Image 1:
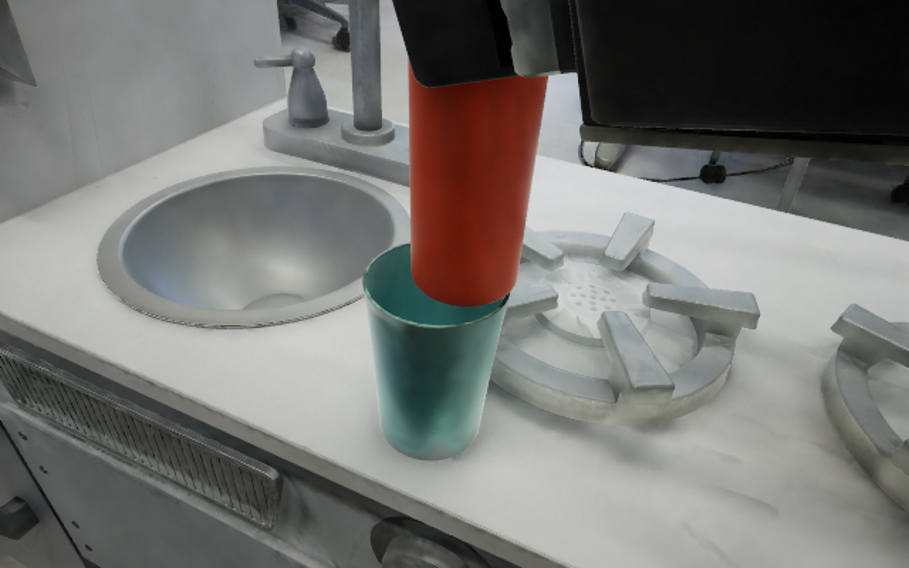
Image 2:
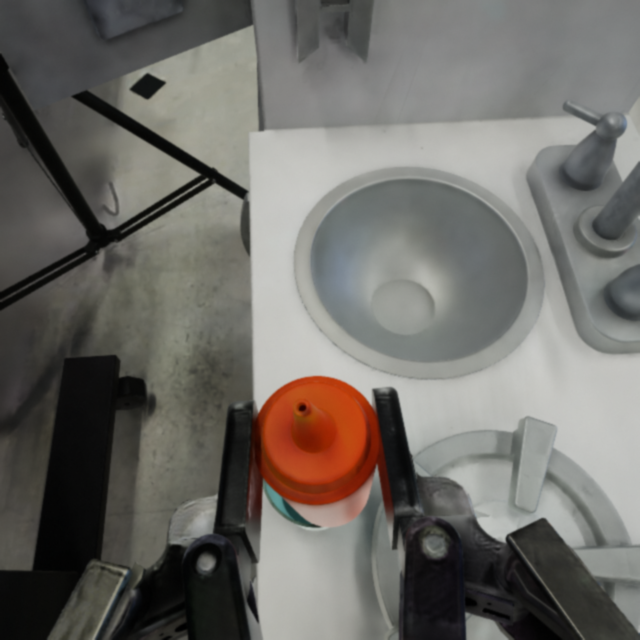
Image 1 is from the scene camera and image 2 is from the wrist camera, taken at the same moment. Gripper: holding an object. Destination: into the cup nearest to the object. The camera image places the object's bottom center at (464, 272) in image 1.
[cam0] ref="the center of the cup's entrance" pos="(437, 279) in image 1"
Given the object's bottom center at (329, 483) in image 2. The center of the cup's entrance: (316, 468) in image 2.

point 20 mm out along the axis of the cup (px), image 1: (440, 224)
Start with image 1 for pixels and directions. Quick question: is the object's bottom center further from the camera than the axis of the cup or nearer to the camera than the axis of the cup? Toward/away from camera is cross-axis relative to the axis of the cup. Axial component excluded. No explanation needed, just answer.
further
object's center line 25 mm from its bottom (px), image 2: (326, 473)
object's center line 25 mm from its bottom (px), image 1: (468, 206)
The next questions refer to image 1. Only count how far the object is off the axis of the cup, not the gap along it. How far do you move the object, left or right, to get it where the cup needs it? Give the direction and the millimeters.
8.4 mm left
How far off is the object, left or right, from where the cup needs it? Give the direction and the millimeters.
8.4 mm right
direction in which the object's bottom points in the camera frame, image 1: [-0.04, 0.76, 0.65]
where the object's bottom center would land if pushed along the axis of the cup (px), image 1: (463, 277)
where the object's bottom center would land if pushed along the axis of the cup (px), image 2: (329, 484)
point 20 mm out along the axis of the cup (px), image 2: (316, 458)
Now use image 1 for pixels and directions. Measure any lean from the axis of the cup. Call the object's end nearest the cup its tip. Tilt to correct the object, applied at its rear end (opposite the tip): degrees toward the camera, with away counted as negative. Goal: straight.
-4.1°
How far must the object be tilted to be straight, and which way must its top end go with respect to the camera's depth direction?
4.1 degrees, top end away from the camera
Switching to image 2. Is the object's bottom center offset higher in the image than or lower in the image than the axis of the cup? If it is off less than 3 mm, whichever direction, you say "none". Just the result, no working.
lower
